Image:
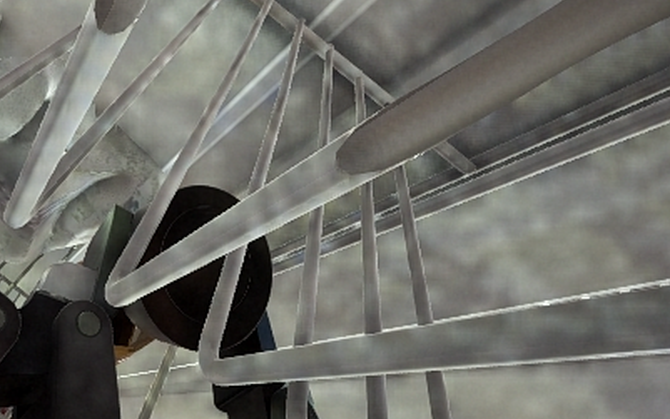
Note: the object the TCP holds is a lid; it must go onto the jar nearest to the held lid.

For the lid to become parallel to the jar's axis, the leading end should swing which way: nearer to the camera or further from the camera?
Nearer

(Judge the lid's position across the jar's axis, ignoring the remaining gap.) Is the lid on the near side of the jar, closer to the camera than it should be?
No

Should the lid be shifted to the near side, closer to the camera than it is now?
Yes

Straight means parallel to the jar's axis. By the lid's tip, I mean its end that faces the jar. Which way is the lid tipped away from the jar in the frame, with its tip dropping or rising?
rising

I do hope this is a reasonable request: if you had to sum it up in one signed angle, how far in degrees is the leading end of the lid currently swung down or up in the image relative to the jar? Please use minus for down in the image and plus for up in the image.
+10.9°
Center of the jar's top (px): x=125, y=294
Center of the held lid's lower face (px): x=178, y=265
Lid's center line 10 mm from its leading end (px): x=194, y=264
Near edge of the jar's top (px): x=81, y=319
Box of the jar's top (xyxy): [76, 245, 168, 351]
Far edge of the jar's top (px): x=161, y=273
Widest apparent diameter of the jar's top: 107 px
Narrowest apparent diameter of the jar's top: 90 px
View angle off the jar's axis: 28.8 deg
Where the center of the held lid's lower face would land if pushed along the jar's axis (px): x=132, y=291
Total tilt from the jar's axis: 16.3 deg
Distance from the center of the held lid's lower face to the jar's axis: 0.36 cm
